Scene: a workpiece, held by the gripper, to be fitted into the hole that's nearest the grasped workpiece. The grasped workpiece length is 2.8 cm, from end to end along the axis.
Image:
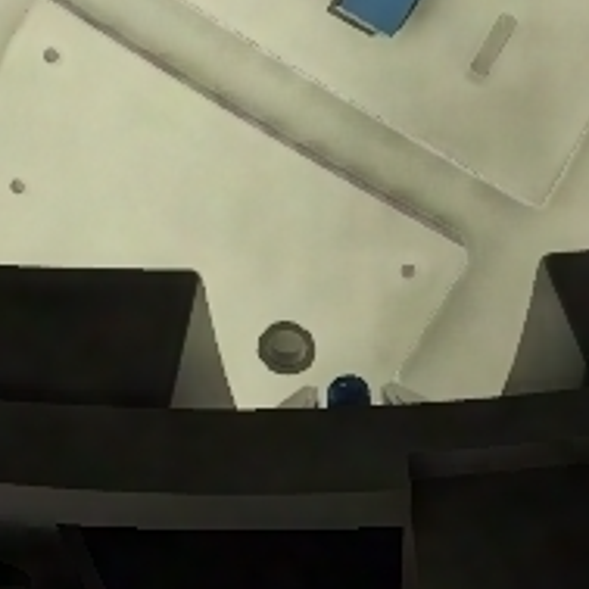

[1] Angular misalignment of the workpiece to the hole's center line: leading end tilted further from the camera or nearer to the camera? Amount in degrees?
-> Hard to tell from this view: somewhere between 14.0° nearer and 16.0° further. I'd look again from closer, or from another side.
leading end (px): (348, 391)
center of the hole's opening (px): (286, 348)
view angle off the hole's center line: 18.9°
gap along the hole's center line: 23.9 mm
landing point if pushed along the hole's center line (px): (345, 353)
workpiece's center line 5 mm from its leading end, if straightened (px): (349, 401)
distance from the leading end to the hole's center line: 12.8 mm
